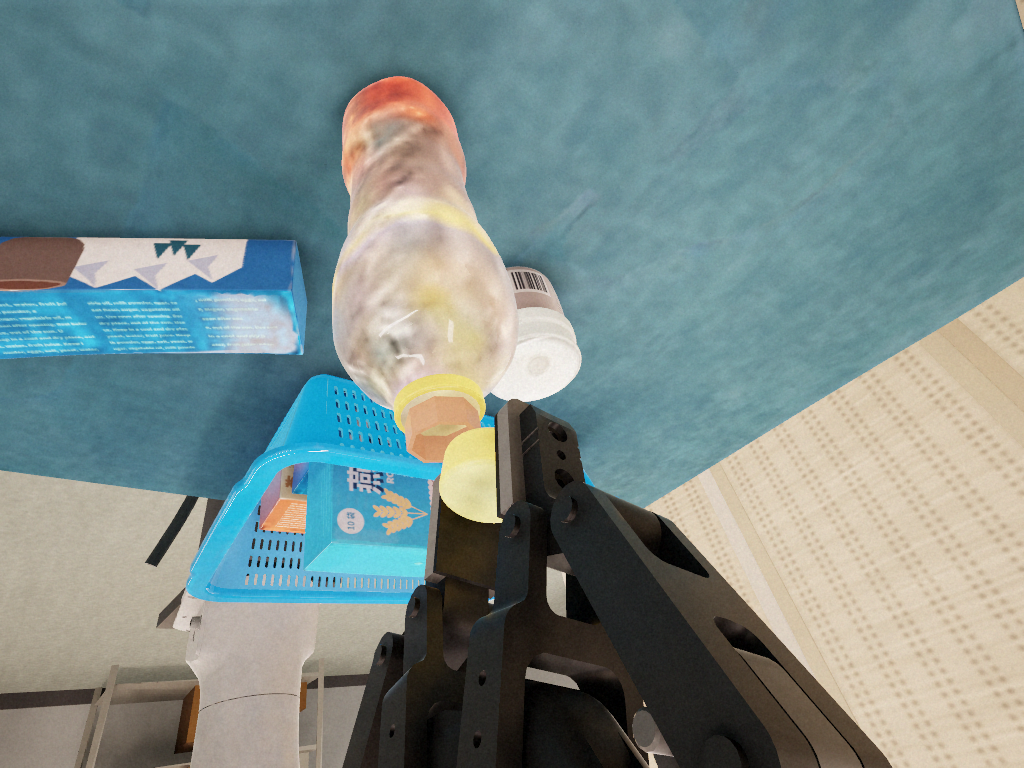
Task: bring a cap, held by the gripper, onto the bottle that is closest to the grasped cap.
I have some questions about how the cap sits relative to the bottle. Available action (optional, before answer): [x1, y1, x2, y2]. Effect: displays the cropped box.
[340, 320, 610, 590]
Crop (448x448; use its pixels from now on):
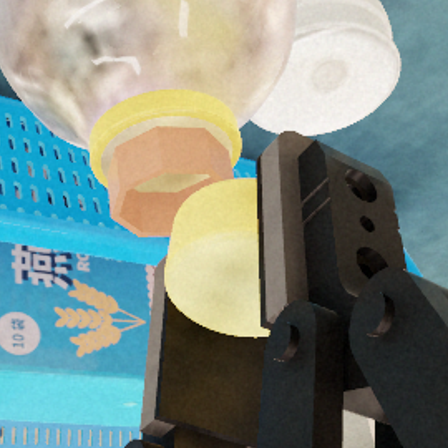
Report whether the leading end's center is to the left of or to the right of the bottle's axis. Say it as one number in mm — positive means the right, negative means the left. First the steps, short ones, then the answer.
Leading end at (253, 230), bottle at (174, 204)
Gap along the axis ≈ 9.1 mm
Pushed straight on, it lands at (244, 190)
Its miss has a component of 71.9 px to the right
Scale that way ≈ 5.28 px/mm
Offset = 71.9 / 5.28 = 13.6 mm
=> 13.6
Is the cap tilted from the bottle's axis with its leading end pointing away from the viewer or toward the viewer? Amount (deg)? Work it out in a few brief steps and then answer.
If it were straight, the cap would be seen about 59° from end-on
It's seen about 49° from end-on
Its back end leans 59 - 49 = 10° toward the viewer, so its leading end points away from the viewer
=> 10° away
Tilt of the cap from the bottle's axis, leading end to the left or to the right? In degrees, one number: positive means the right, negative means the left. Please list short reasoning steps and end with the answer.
Leading end at (253, 230)
10 mm back along its center line: (249, 273)
If it were straight, that would be at (263, 278)
The difference has a component of 13.2 px to the left
At about 5.67 px/mm, that's 13.2 / 5.67 = 2.3 mm
Its back end leans asin(2.3 / 10) = 13° that way, so its leading end points to the right
=> 13
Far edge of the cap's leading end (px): (256, 280)
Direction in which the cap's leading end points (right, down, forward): [0.04, -0.65, 0.76]
